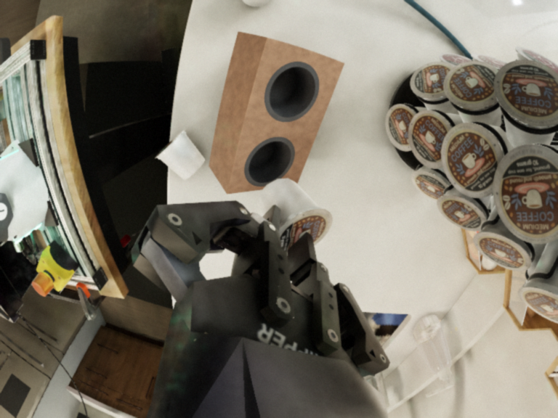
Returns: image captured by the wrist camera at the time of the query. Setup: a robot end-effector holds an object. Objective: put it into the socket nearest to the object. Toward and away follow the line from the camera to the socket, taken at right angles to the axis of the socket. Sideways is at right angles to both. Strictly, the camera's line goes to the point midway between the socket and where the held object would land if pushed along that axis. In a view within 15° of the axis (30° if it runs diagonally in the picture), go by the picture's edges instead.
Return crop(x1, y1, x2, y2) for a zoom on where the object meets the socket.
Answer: crop(190, 110, 350, 270)
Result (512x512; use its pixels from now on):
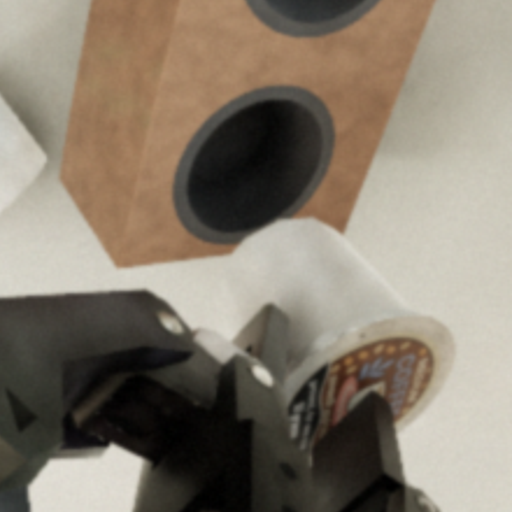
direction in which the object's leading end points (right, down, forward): [-0.42, -0.66, 0.62]
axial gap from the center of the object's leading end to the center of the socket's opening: 34.9 mm
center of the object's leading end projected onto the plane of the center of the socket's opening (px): x=216, y=200
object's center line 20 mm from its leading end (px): x=313, y=323
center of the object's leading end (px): x=279, y=272
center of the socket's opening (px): x=257, y=168
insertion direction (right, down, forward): [-0.53, -0.63, 0.57]

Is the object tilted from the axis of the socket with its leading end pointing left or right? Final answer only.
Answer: right

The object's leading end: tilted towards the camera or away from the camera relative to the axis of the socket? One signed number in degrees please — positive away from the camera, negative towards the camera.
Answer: 4

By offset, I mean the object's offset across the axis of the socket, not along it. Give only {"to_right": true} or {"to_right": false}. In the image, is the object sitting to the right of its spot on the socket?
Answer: {"to_right": false}

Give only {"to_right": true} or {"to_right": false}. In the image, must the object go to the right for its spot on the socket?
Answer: {"to_right": true}
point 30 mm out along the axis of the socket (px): x=314, y=226
